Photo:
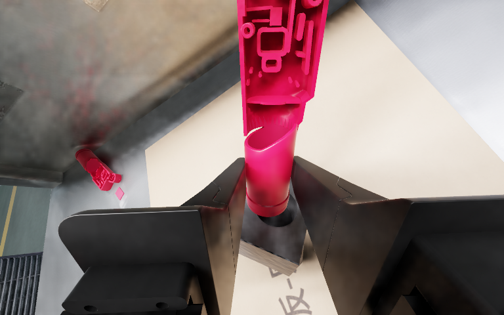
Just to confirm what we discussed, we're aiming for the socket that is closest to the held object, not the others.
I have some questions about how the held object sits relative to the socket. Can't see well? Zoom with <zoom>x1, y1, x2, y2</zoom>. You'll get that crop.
<zoom>110, 45, 380, 315</zoom>
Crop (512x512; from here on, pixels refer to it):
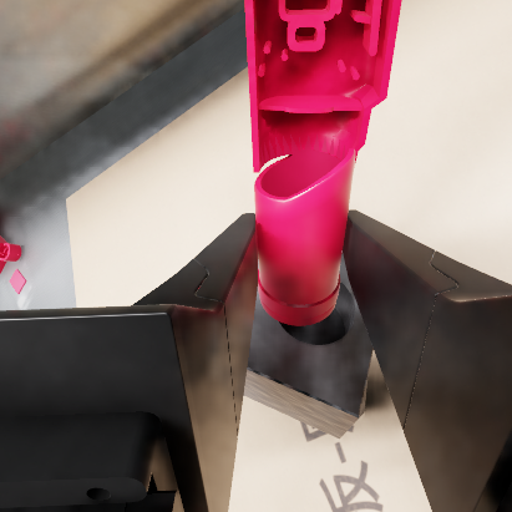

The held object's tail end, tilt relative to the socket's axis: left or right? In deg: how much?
Left, 6°

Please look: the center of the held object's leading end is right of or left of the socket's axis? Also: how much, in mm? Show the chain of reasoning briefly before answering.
Leading end at (297, 295), socket at (314, 305)
Gap along the axis ≈ 6.1 mm
Pushed straight in, it lands at (296, 303)
Its miss has a component of 18.4 px left
Scale that way ≈ 2.87 px/mm
Offset = 18.4 / 2.87 = 6.4 mm
Final answer: Left, 6.4 mm

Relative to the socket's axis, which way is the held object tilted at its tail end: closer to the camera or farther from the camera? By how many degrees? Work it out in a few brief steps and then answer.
Leading end at (297, 295)
50 mm back along its center line: (302, 165)
If it were straight, that would be at (317, 191)
The difference has a component of 27.1 px farther from the camera
At about 2.73 px/mm, that's 27.1 / 2.73 = 9.9 mm
Its tail end leans asin(9.9 / 50) = 11° that way, so its leading end points closer to the camera
Final answer: Farther, 11°
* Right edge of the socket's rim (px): (355, 315)
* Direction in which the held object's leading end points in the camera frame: [0.02, 0.81, 0.59]
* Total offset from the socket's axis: 6.6 mm
